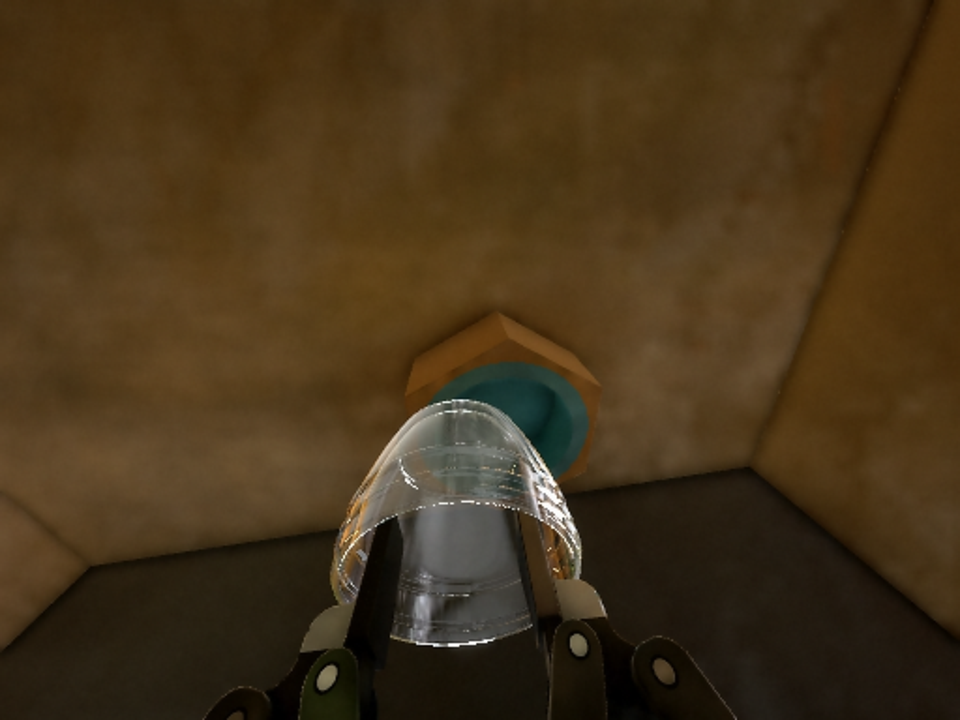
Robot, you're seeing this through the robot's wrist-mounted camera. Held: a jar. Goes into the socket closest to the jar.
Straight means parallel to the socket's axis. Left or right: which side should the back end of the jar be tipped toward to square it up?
Right

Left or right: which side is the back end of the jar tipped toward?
Left

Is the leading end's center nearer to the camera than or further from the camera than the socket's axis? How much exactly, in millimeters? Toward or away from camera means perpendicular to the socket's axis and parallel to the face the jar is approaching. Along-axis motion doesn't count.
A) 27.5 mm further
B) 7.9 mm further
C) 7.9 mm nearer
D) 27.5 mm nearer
C

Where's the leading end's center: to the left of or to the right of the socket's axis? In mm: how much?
left, 25.2 mm

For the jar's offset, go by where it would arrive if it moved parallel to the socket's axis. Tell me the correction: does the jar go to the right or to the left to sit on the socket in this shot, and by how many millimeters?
To the right, 25.2 millimeters
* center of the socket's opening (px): [504, 438]
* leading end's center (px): [460, 449]
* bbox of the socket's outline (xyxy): [434, 377, 572, 488]
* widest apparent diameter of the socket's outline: 140 px
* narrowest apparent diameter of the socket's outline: 109 px
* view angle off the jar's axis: 42 degrees
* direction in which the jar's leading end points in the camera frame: [-0.05, -0.42, 0.90]
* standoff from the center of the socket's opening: 12.2 mm
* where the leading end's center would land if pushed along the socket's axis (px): [459, 434]
